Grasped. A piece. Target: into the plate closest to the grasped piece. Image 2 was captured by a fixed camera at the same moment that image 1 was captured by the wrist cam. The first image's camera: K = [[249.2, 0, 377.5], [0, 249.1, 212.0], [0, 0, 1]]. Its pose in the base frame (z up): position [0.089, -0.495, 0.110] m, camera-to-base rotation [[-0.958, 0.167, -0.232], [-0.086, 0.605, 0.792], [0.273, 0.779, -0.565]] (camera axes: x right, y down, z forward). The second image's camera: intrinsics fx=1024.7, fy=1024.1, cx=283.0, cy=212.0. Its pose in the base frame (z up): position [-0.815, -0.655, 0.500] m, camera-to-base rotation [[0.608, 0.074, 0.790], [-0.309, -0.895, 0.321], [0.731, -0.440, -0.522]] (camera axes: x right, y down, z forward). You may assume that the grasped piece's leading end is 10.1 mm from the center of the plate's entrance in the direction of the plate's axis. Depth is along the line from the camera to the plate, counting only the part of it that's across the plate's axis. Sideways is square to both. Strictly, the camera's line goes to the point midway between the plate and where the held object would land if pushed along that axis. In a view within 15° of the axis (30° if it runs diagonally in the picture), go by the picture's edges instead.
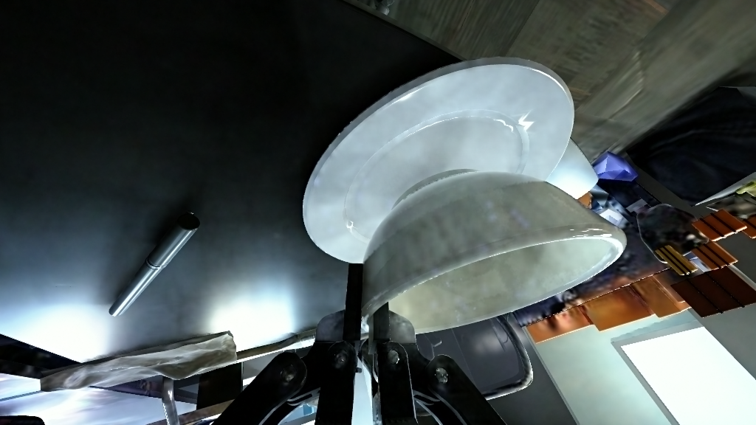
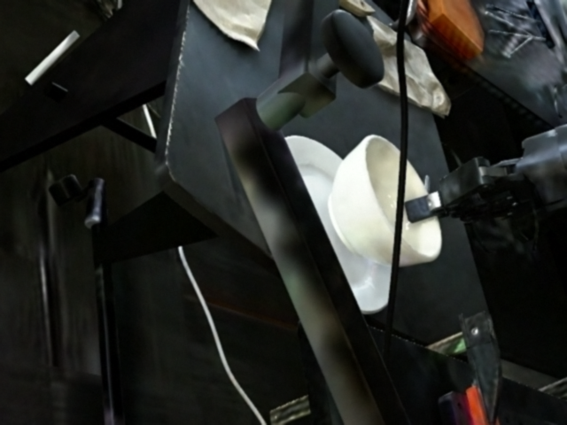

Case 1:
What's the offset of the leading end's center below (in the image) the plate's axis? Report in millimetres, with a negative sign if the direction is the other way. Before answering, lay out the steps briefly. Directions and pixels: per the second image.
Leading end at (350, 224), plate at (336, 221)
Gap along the axis ≈ 10.1 mm
Pushed straight in, it lands at (342, 229)
Its miss has a component of 9.6 px down in the image
Scale that way ≈ 1.03 px/mm
Offset = 9.6 / 1.03 = 9.3 mm
Answer: 9.3
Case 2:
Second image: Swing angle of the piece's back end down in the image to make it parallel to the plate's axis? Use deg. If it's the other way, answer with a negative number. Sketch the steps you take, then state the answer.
Leading end at (350, 224)
50 mm back along its center line: (392, 202)
If it were straight, that would be at (390, 202)
The difference has a component of 1.5 px down in the image
At about 1.06 px/mm, that's 1.5 / 1.06 = 1.4 mm
Its back end leans asin(1.4 / 50) = 2° that way, so its leading end points up in the image
Answer: -2
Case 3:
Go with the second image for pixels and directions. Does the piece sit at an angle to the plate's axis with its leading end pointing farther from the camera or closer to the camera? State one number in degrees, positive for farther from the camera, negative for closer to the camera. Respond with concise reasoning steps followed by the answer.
If it were straight, the piece would be seen about 61° from end-on
It's seen about 66° from end-on
Its back end leans 66 - 61 = 5° farther from the camera, so its leading end points closer to the camera
Answer: -5
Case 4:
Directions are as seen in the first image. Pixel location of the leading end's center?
(441, 207)
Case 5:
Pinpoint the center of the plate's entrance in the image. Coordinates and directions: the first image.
(438, 202)
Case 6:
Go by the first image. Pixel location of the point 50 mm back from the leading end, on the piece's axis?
(471, 277)
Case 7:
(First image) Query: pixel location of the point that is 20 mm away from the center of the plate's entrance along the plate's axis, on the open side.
(450, 225)
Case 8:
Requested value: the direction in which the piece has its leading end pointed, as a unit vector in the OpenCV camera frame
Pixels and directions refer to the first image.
[-0.19, -0.79, 0.58]
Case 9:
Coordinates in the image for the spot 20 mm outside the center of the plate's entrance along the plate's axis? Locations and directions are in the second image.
(352, 212)
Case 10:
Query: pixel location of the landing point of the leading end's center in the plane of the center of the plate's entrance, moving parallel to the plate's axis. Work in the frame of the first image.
(435, 196)
